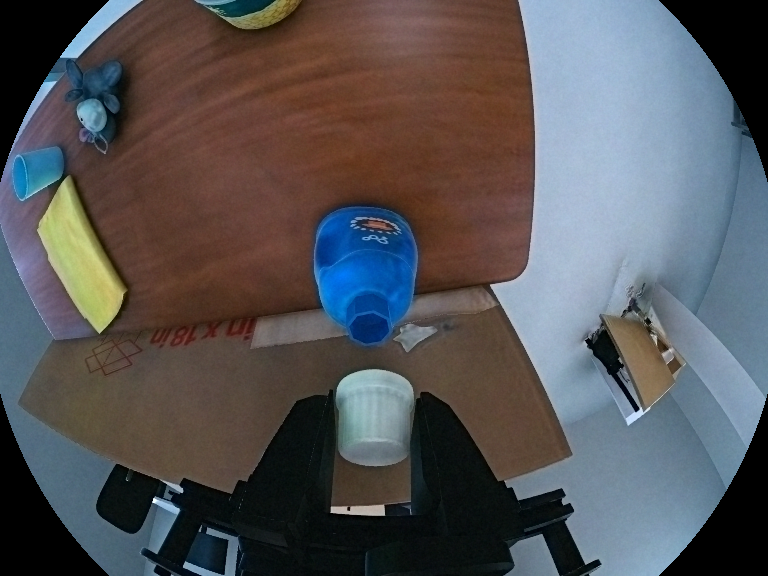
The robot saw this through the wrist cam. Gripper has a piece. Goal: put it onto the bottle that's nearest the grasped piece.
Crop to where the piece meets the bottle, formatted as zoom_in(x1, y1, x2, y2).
zoom_in(240, 270, 480, 510)
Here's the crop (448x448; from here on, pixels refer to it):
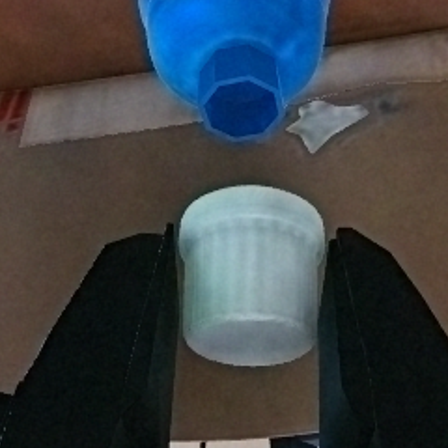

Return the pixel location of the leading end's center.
[252, 227]

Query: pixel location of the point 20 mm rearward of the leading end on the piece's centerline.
[250, 325]

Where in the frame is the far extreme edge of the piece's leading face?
[254, 265]

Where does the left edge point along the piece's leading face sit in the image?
[181, 226]

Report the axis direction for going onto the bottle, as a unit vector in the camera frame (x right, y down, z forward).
[-0.07, -0.53, 0.85]

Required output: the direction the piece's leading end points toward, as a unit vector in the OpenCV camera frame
[-0.01, -0.53, 0.85]

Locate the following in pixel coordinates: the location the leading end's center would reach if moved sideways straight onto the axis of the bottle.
[247, 229]

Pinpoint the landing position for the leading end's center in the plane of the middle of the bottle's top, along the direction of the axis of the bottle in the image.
[245, 108]

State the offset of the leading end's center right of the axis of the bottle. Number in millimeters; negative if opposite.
0.8

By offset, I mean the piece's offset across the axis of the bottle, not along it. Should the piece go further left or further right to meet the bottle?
left

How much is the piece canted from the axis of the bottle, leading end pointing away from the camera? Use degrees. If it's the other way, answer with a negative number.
0

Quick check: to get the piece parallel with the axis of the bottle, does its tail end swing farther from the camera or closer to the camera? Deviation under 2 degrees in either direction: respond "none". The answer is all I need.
none

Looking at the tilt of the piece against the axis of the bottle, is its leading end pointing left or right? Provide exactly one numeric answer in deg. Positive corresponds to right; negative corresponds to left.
4
